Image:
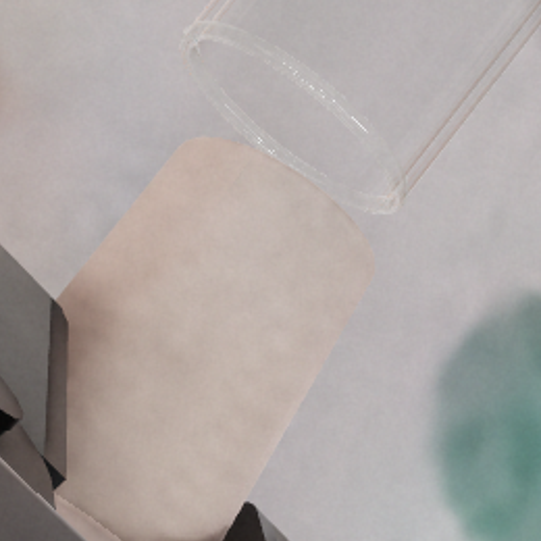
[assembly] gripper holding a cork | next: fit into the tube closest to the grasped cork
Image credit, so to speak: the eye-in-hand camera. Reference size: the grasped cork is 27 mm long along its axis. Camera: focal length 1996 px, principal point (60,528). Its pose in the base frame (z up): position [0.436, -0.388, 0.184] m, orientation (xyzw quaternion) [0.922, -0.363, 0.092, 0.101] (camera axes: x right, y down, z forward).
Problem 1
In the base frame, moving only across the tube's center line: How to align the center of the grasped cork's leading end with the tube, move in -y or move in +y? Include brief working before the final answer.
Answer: Move right ≈ -3.0 mm, along [0.14, -0.96, 0.24]
Move away from the camera ≈ 4.3 mm, along [0.03, -0.24, -0.97]
y: -3.0 × -0.96 + 4.3 × -0.24 = 1.8 mm
Final answer: +y

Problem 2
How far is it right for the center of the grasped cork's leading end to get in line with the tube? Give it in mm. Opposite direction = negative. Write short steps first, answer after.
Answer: Leading end at (279,207), tube at (287,126)
Gap along the axis ≈ 6.1 mm
Pushed straight in, it lands at (333,139)
Its miss has a component of 43.7 px right
Scale that way ≈ 14.39 px/mm
Offset = 43.7 / 14.39 = 3.0 mm
Final answer: -3.0

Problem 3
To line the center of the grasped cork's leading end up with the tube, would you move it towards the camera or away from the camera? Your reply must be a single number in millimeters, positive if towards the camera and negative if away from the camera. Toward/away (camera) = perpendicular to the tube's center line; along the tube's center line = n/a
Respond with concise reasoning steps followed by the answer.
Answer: Leading end at (279,207), tube at (287,126)
Gap along the axis ≈ 6.1 mm
Pushed straight in, it lands at (333,139)
Its miss has a component of 18.3 px towards the camera
Scale that way ≈ 4.21 px/mm
Offset = 18.3 / 4.21 = 4.3 mm
Final answer: -4.3

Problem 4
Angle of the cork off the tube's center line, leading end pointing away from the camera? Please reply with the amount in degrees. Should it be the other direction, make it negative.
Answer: 6

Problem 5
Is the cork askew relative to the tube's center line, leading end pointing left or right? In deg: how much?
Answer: Left, 4 degrees

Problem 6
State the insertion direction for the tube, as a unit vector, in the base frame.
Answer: [0.99, 0.14, 0.00]

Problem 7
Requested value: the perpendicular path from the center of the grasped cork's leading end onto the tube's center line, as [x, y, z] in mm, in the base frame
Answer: [-0.3, 1.9, -4.9]

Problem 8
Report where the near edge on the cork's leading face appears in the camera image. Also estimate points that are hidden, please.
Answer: (307,173)

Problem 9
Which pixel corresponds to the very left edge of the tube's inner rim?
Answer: (191,49)

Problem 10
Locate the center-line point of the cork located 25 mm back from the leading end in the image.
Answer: (75,505)

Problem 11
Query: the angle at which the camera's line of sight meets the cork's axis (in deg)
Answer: 70 degrees

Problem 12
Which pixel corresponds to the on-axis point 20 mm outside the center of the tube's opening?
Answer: (113,347)

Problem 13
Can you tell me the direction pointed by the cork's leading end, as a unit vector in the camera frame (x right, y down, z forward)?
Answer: [0.56, -0.81, 0.16]

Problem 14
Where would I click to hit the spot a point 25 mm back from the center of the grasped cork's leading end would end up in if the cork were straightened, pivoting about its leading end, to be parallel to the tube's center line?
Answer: (53,494)
